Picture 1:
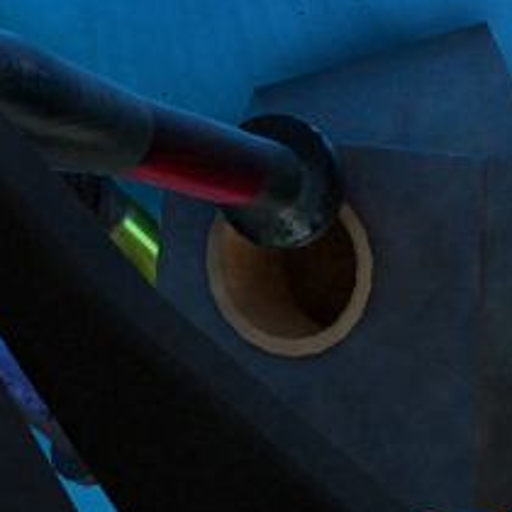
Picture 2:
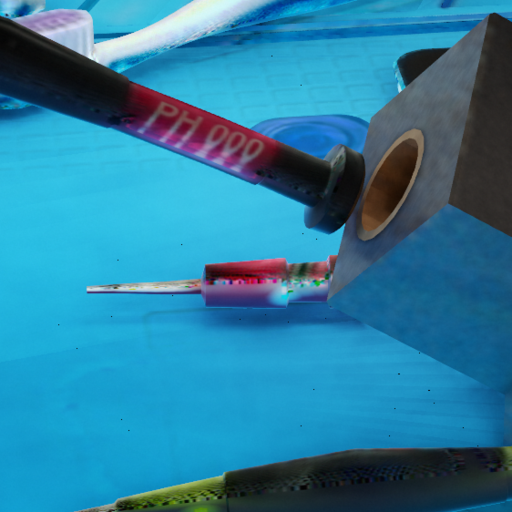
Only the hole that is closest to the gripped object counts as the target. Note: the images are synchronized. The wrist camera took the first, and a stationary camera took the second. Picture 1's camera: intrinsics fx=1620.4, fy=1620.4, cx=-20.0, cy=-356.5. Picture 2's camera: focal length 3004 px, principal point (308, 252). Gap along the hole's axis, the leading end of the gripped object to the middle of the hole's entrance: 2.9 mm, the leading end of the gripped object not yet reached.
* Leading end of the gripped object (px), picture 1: (289, 183)
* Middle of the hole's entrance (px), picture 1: (287, 261)
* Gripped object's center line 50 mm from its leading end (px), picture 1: (69, 120)
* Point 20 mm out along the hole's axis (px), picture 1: (220, 260)
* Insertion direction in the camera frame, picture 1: [0.51, 0.31, 0.80]
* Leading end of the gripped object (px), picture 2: (347, 195)
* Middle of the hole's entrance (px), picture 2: (389, 184)
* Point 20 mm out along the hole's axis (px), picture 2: (284, 129)
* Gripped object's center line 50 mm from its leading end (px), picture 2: (70, 80)
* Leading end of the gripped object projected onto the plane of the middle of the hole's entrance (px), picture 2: (362, 203)
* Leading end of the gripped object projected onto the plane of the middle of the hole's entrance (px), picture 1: (298, 184)

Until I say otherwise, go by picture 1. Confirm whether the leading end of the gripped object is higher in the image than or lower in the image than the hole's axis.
Higher

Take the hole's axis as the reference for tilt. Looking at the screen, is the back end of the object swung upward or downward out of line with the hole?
upward

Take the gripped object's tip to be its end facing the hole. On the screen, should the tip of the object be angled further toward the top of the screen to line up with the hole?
Yes

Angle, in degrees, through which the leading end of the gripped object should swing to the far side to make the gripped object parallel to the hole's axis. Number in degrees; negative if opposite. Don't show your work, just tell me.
3

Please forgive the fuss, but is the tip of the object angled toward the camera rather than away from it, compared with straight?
Yes

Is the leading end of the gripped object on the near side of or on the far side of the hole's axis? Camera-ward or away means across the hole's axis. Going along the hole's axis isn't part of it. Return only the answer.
Near side

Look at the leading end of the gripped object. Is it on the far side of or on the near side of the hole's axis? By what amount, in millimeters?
Near side, 1.3 mm
